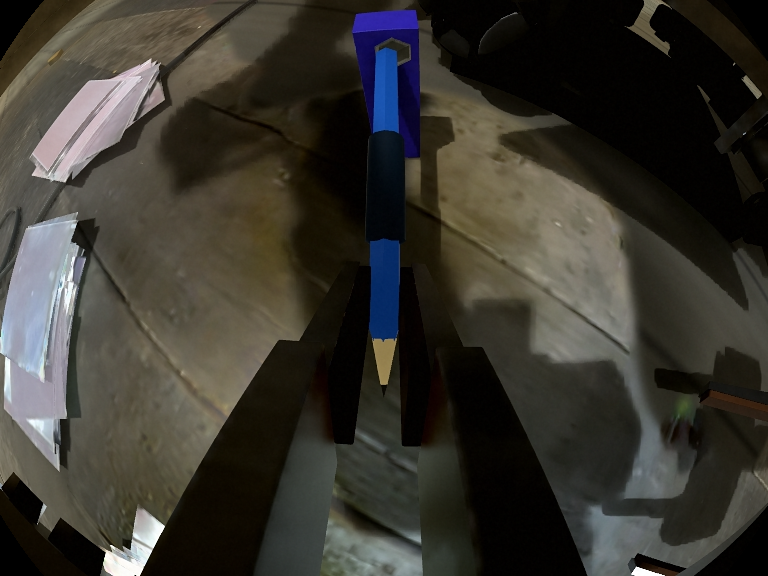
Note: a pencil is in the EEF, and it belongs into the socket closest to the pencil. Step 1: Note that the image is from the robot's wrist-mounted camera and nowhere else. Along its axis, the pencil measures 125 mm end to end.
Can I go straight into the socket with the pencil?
No. Swing the pencil's rear end 9° nearer to the camera, pivoting on its leading end. Shift the pencil 2.5 mm to the right. Then push it straight in.
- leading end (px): [386, 55]
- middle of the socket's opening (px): [393, 53]
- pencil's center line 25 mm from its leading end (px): [386, 97]
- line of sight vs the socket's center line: 30°
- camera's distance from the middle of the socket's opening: 13.7 cm
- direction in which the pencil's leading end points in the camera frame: [0.01, -0.99, 0.13]
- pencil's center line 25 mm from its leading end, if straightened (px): [385, 90]
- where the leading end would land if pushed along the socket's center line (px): [386, 54]
